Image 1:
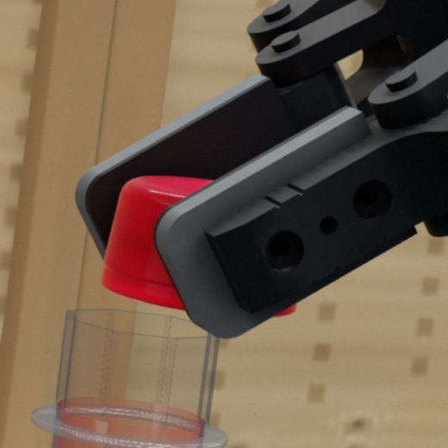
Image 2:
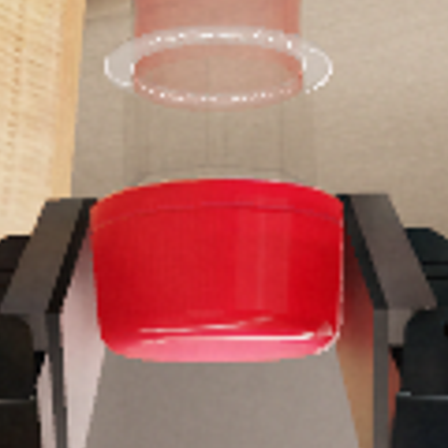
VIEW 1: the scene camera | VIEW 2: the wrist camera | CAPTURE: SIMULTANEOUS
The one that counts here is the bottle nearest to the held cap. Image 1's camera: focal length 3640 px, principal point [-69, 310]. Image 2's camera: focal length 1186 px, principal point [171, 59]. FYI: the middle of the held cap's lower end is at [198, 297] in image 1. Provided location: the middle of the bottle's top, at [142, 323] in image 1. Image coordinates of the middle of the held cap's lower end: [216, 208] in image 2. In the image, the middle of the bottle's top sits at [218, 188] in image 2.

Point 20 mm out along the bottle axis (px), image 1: [157, 200]
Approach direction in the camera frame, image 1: [-0.11, 0.98, 0.15]
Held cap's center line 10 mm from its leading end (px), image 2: [218, 287]
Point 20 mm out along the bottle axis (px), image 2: [219, 338]
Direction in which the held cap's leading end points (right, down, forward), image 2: [-0.01, -0.94, 0.35]
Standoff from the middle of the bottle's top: 4.8 mm
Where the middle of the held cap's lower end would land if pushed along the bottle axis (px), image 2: [216, 172]
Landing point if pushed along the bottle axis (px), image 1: [194, 326]
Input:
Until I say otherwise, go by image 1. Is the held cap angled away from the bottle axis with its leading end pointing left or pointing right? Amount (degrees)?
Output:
1° left
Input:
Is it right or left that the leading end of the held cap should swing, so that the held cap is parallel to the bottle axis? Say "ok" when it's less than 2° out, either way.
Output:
ok
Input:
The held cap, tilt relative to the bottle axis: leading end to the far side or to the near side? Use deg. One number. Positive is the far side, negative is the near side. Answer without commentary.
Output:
1
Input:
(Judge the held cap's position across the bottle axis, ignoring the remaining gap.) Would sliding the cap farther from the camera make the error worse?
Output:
Yes
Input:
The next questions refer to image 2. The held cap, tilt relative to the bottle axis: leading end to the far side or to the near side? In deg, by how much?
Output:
1° to the far side
